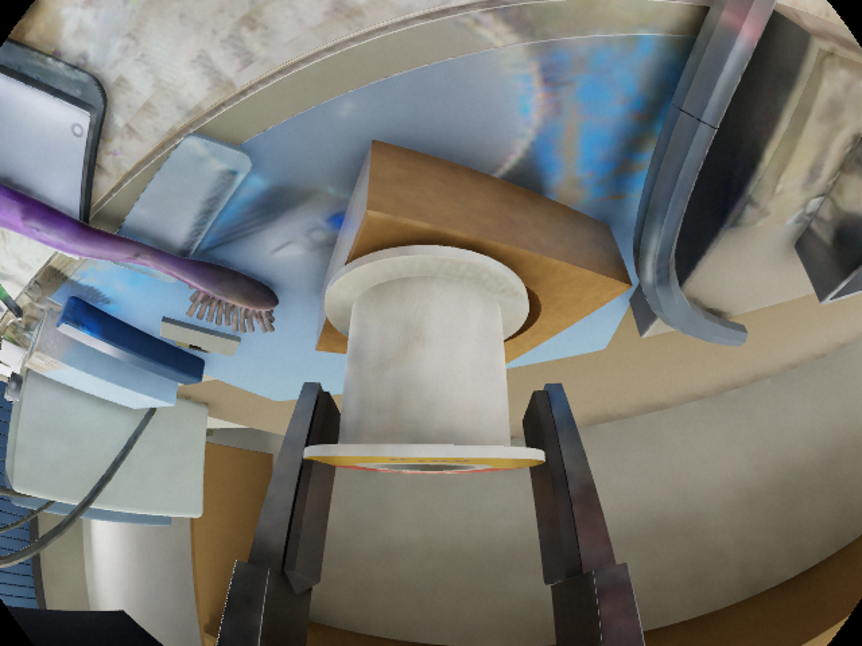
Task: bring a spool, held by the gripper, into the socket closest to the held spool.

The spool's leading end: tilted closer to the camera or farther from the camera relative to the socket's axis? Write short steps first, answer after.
If it were straight, the spool would be seen about 62° from end-on
It's seen about 61° from end-on
Its rear end leans 62 - 61 = 1° closer to the camera, so its leading end points farther from the camera
Final answer: Farther
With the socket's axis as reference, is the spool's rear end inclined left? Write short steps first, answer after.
Leading end at [426, 310]
30 mm back along its center line: [424, 431]
If it were straight, that would be at [433, 432]
The difference has a component of 8.6 px left
At about 4.61 px/mm, that's 8.6 / 4.61 = 1.9 mm
Its rear end leans asin(1.9 / 30) = 4° that way, so its leading end points right
Final answer: Yes
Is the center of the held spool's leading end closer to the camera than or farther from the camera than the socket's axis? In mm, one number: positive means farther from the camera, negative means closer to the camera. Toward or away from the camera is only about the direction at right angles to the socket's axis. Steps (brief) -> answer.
Leading end at [426, 310], socket at [455, 322]
Gap along the axis ≈ 3.3 mm
Pushed straight in, it lands at [425, 298]
Its miss has a component of 26.2 px closer to the camera
Scale that way ≈ 1.7 px/mm
Offset = 26.2 / 1.7 = 15.4 mm
Final answer: -15.4
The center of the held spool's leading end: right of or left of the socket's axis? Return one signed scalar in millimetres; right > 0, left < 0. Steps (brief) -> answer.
Leading end at [426, 310], socket at [455, 322]
Gap along the axis ≈ 3.3 mm
Pushed straight in, it lands at [425, 298]
Its miss has a component of 27.5 px left
Scale that way ≈ 3.69 px/mm
Offset = 27.5 / 3.69 = 7.5 mm
Final answer: -7.5
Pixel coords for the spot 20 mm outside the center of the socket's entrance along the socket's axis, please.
[461, 389]
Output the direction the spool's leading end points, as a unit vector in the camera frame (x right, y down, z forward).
[0.01, -0.89, 0.46]
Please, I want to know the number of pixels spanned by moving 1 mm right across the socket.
3.4
